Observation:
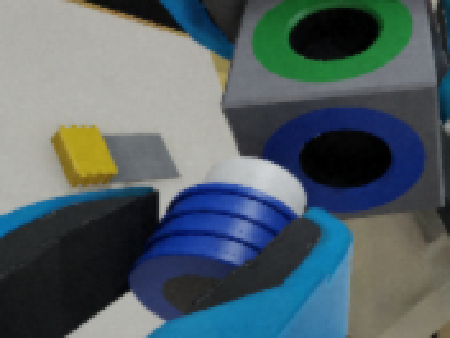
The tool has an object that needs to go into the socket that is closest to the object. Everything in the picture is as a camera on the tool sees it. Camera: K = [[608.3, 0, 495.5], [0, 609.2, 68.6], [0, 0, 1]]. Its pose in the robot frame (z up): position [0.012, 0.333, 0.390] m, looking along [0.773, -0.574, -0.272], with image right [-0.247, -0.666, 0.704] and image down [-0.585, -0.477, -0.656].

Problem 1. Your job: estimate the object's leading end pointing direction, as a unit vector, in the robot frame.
[0.96, -0.18, 0.23]

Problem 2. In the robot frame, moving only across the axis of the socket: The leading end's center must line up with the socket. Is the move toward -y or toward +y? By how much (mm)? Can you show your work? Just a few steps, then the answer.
Move to the right ≈ 28.3 mm, along [-0.06, -0.84, 0.54]
Move further from the camera ≈ 5.6 mm, along [0.09, -0.55, -0.83]
y: 28.3 × -0.84 + 5.6 × -0.55 = -26.9 mm
Answer: 26.9 mm -y

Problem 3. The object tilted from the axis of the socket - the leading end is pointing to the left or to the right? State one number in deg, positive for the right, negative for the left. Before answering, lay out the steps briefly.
Leading end at [257, 189]
30 mm back along its center line: [220, 270]
If it were straight, that would be at [244, 272]
The difference has a component of 24.8 px to the left
At about 3.75 px/mm, that's 24.8 / 3.75 = 6.6 mm
Its tail end leans asin(6.6 / 30) = 13° that way, so its leading end points to the right
Answer: 13

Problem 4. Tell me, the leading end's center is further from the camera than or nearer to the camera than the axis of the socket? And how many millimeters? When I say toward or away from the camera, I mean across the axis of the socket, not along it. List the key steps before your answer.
Leading end at [257, 189], socket at [345, 163]
Gap along the axis ≈ 16.9 mm
Pushed straight in, it lands at [263, 150]
Its miss has a component of 10.5 px nearer to the camera
Scale that way ≈ 1.88 px/mm
Offset = 10.5 / 1.88 = 5.6 mm
Answer: 5.6 mm nearer

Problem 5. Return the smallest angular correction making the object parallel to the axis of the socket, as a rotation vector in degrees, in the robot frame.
[-1, 7, 10]

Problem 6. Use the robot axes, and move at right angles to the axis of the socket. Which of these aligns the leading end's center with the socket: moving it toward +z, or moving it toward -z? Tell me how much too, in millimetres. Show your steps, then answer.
Move to the right ≈ 28.3 mm, along [-0.06, -0.84, 0.54]
Move further from the camera ≈ 5.6 mm, along [0.09, -0.55, -0.83]
z: 28.3 × 0.54 + 5.6 × -0.83 = 10.6 mm
Answer: 10.6 mm +z

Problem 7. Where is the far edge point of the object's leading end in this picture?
[257, 218]

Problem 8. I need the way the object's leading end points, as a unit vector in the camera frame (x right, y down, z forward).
[0.05, -0.62, 0.78]
